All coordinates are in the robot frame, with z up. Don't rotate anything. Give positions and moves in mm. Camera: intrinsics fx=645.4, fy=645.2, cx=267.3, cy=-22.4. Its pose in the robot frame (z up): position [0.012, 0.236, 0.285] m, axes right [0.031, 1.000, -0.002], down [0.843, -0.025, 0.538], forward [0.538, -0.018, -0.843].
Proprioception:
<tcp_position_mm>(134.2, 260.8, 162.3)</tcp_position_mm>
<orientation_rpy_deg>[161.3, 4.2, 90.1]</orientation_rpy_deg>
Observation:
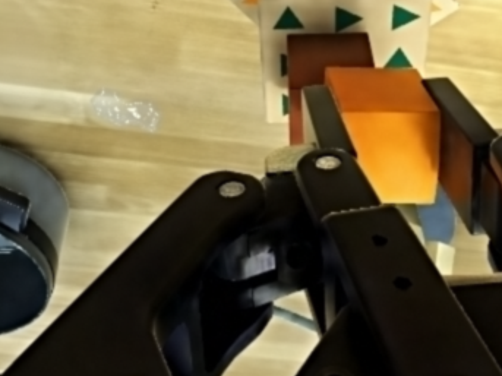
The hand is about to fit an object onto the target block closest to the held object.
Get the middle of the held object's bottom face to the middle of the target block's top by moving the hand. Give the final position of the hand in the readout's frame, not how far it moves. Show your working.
Now at (134.2, 260.8, 162.3)
Move by (8.6, -8.9, -4.9)
x: 134.2 + 8.6 = 142.8
y: 260.8 - 8.9 = 251.9
z: 162.3 - 4.9 = 157.4
Answer: (142.8, 251.9, 157.4)
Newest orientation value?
[161.3, 4.2, 90.1]
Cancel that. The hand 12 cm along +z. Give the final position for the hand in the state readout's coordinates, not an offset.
(134.2, 260.8, 282.3)
